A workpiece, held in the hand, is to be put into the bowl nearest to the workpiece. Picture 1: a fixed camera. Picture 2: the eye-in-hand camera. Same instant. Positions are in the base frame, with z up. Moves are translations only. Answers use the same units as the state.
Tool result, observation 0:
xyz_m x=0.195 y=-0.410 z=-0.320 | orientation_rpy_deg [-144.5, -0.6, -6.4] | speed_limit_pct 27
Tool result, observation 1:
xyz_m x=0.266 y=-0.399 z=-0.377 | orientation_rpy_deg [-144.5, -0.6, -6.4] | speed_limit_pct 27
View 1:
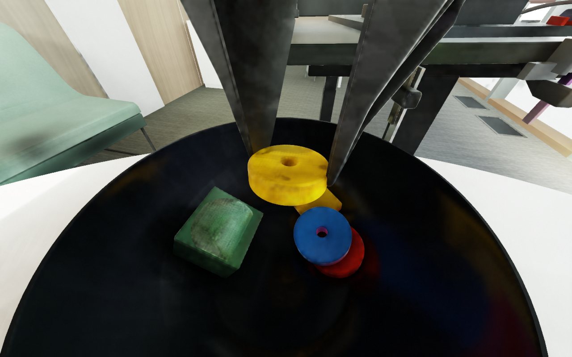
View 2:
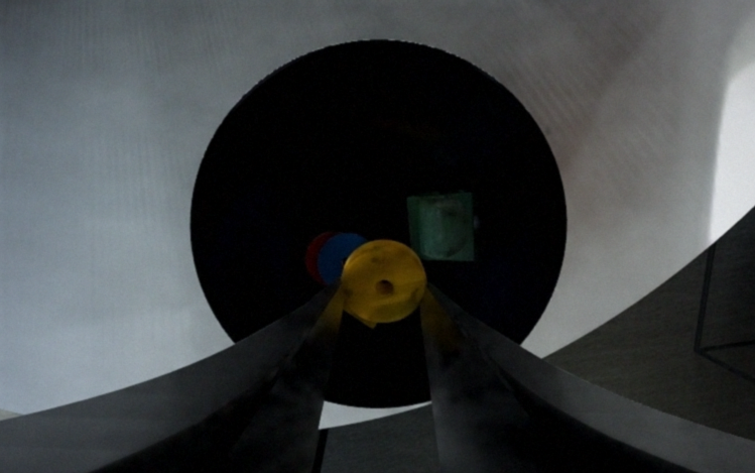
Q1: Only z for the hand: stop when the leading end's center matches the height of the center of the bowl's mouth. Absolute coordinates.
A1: x=0.266 y=-0.399 z=-0.381
